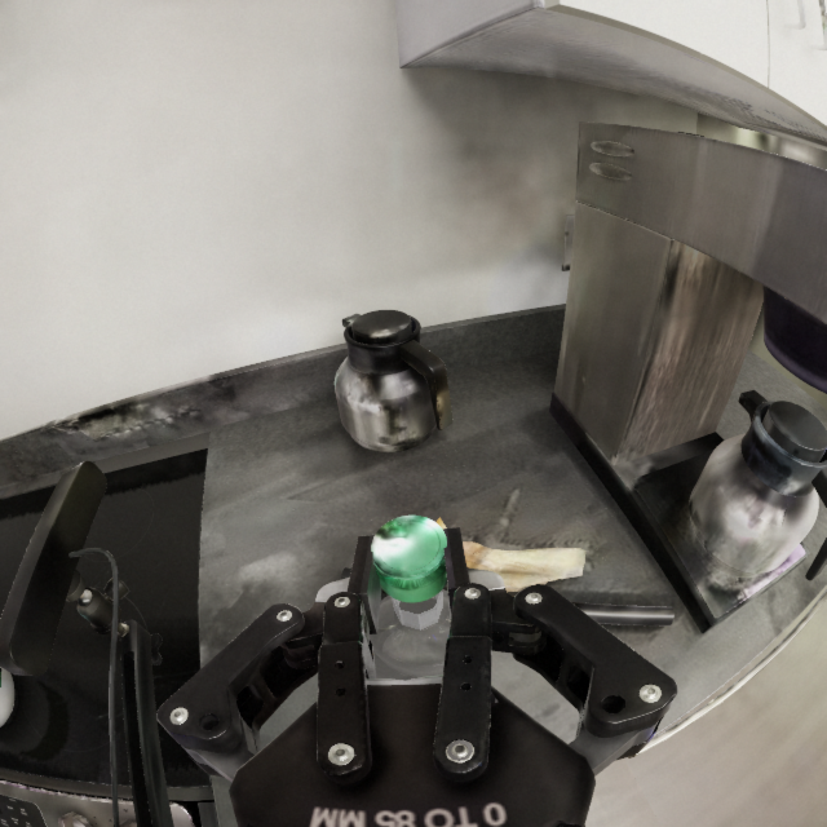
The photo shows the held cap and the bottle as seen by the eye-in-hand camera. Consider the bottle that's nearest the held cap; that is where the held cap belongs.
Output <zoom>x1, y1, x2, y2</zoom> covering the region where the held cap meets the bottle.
<zoom>320, 520, 470, 670</zoom>
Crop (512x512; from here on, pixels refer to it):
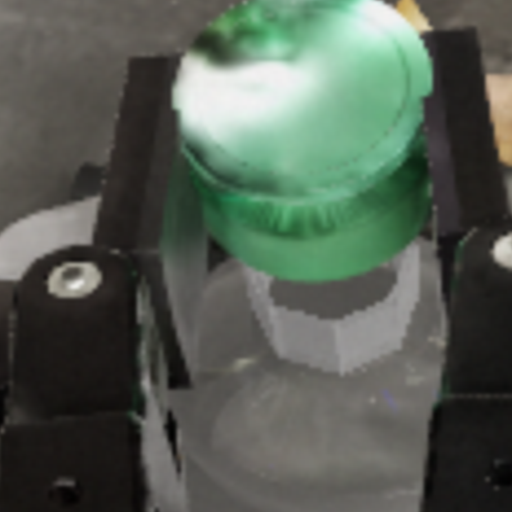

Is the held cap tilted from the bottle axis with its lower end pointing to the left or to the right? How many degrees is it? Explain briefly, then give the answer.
Lower end at (319,175)
10 mm back along its center line: (309,131)
If it were straight, that would be at (314,133)
The difference has a component of 4.5 px to the left
At about 8.57 px/mm, that's 4.5 / 8.57 = 0.5 mm
Its top leans asin(0.5 / 10) = 3° that way, so its lower end points to the right
=> 3° right

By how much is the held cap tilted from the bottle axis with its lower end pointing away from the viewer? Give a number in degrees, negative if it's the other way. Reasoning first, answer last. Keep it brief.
If it were straight, the held cap would be seen about 31° from end-on
It's seen about 32° from end-on
Its top leans 32 - 31 = 1° away from the viewer, so its lower end points toward the viewer
=> -1

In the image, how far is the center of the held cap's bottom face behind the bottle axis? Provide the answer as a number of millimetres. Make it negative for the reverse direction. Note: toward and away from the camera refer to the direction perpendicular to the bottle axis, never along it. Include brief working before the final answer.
Lower end at (319,175), bottle at (329,253)
Gap along the axis ≈ 32.8 mm
Pushed straight on, it lands at (332,290)
Its miss has a component of 36.6 px toward the viewer
Scale that way ≈ 6.08 px/mm
Offset = 36.6 / 6.08 = 6.0 mm
=> -6.0
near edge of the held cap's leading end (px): (331,282)
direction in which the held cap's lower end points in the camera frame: [0.11, 0.79, 0.60]
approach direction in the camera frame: [0.06, 0.79, 0.62]
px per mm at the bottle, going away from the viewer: 6.0
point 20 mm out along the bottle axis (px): (322,185)
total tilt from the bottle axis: 3°
